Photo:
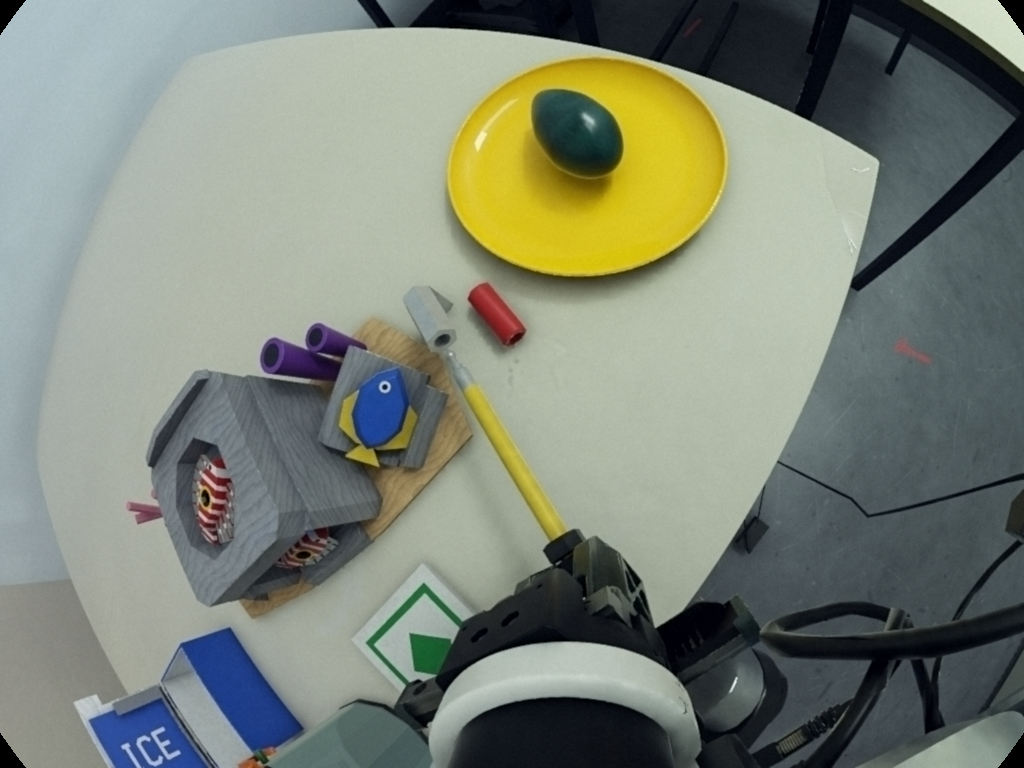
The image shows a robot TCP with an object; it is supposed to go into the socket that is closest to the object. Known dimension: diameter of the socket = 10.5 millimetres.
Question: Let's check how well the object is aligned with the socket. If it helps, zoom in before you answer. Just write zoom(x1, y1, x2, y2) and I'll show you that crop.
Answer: zoom(390, 300, 490, 400)
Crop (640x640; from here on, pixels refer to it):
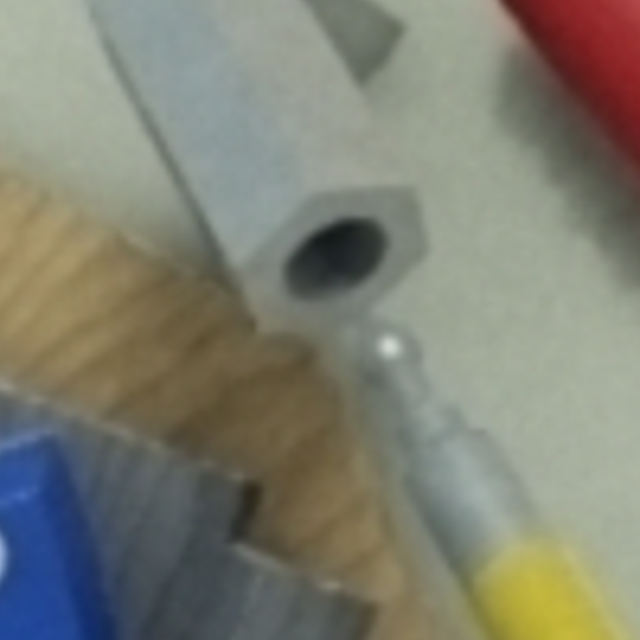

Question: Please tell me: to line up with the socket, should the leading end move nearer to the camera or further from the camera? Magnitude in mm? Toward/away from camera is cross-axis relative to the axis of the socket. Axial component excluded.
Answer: further, 2.1 mm

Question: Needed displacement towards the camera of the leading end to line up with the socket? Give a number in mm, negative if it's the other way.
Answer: -2.1

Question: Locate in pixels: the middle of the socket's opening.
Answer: (335, 259)

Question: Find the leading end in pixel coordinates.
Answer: (367, 320)

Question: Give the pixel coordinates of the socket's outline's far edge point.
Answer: (353, 290)

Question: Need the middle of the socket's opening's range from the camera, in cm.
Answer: 24.8 cm

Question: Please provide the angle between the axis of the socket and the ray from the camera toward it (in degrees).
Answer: 52°

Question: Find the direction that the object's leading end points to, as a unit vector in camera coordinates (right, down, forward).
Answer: [-0.49, -0.74, 0.46]

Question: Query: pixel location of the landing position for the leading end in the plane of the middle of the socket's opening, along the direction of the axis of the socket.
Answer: (326, 248)

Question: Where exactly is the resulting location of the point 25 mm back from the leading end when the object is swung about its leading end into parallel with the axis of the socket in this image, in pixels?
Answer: (491, 529)
